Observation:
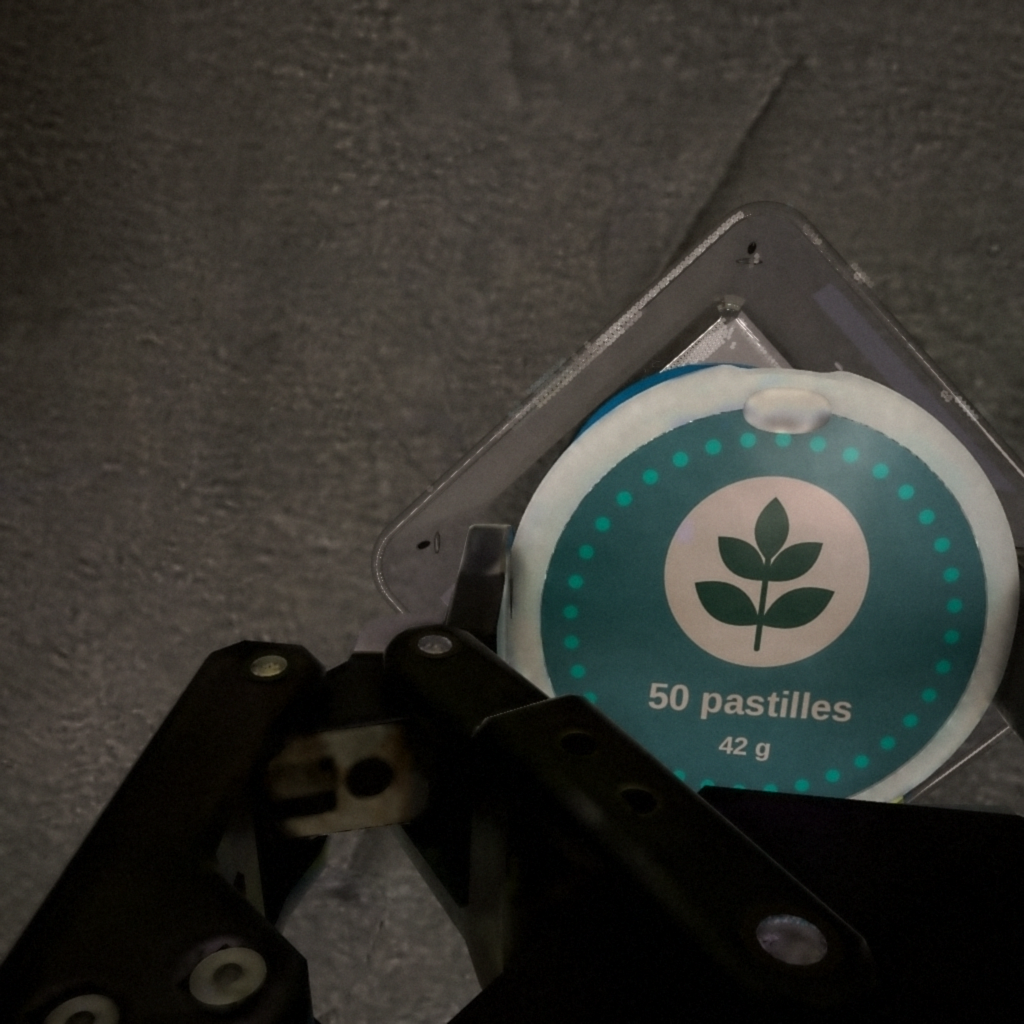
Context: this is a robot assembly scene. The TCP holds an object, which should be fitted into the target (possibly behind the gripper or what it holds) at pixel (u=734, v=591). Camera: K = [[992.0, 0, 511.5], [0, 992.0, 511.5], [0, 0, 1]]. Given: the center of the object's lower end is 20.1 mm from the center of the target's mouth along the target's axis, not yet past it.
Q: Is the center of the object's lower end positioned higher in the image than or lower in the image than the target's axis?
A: higher
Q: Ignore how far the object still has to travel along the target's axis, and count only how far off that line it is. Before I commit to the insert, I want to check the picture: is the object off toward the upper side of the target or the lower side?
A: It's off toward the upper side in the picture.
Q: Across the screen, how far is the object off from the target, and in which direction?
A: 1 mm to the right
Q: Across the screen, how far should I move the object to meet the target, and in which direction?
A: 1 mm to the left
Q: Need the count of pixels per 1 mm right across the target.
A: 5.8
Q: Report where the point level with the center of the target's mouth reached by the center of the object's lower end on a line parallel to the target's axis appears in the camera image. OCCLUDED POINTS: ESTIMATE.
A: (741, 584)
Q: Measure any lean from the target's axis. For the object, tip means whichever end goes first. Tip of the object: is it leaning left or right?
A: Left.
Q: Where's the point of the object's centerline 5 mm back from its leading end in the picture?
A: (759, 623)
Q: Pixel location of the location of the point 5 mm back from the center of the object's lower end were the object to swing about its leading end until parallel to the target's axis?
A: (757, 619)
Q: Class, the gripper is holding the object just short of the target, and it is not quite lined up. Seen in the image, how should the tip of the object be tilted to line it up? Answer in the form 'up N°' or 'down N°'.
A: down 8.2°
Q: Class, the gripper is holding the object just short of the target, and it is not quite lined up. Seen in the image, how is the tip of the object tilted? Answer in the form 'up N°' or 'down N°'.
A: up 8.2°
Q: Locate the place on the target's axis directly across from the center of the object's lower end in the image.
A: (745, 619)
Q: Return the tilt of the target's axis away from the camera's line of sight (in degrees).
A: 13.3
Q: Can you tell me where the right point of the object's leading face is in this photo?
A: (1010, 611)
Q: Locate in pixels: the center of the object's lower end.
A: (753, 611)
